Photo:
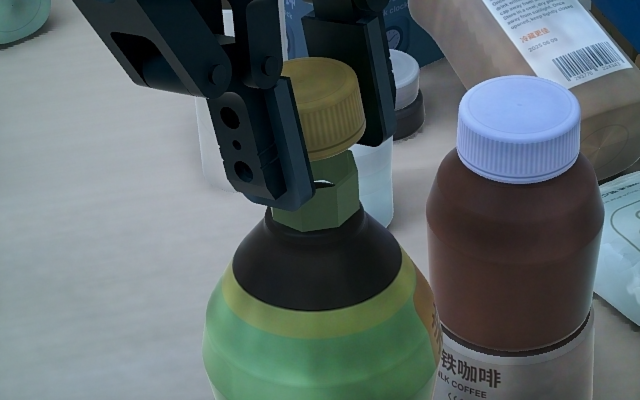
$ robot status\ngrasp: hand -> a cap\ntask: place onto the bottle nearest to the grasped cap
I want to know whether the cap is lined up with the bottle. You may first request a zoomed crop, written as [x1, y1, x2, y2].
[210, 40, 390, 220]
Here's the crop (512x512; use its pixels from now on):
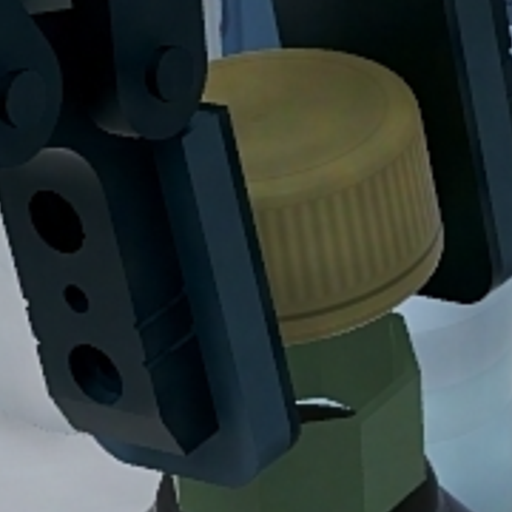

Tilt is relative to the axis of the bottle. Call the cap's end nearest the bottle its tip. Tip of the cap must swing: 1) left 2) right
1

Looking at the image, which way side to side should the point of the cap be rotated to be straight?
Left

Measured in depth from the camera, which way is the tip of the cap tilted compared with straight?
Toward the camera

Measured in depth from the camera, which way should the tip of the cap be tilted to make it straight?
Away from the camera
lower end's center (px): x=281, y=267
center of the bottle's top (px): x=289, y=359
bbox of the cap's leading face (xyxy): [119, 186, 444, 353]
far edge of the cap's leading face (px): x=277, y=188
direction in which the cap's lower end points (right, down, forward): [0.13, 0.84, 0.53]
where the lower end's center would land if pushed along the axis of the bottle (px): x=286, y=358
